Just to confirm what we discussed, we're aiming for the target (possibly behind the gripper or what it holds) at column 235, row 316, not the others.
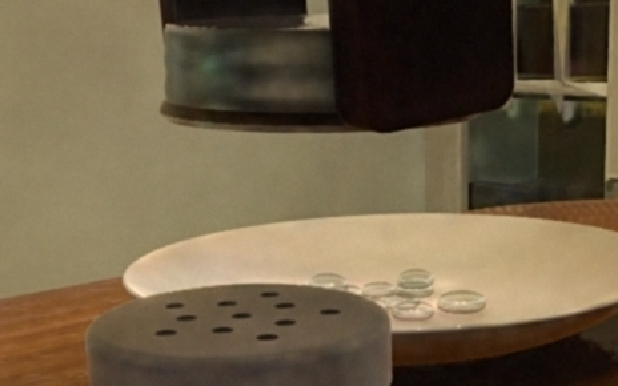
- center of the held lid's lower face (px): x=319, y=113
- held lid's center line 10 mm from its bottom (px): x=319, y=39
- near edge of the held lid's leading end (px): x=326, y=133
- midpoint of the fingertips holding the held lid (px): x=322, y=113
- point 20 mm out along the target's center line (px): x=227, y=166
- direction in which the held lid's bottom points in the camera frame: [0.02, 0.97, 0.26]

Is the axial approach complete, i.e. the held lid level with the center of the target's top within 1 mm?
no
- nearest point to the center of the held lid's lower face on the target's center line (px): x=225, y=129

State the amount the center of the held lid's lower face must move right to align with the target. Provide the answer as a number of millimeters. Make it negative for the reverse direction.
-12

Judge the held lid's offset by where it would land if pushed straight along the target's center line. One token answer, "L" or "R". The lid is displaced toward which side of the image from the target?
R

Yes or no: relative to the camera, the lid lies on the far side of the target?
Yes

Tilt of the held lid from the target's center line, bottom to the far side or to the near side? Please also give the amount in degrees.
0.5 degrees to the far side
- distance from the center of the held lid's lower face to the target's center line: 18 mm
